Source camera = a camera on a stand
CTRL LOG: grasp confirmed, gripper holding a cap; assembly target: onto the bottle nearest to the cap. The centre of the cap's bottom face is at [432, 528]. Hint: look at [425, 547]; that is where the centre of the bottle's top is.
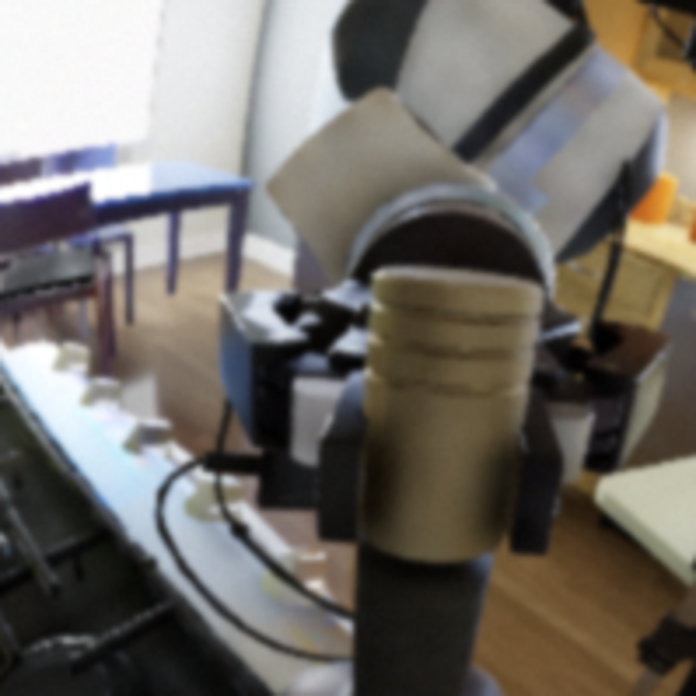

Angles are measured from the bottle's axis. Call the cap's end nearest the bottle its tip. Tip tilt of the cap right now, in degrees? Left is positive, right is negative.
-4°
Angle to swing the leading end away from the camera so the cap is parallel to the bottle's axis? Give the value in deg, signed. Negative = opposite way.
11
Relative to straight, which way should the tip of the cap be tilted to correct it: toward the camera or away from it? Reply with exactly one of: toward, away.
away
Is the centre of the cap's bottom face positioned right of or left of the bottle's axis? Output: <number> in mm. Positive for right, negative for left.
0.8
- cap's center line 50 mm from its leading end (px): [459, 281]
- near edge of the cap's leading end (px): [427, 562]
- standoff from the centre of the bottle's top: 4.7 mm
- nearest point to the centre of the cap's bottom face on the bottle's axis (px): [428, 529]
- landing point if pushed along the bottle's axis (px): [430, 546]
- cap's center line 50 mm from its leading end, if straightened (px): [474, 294]
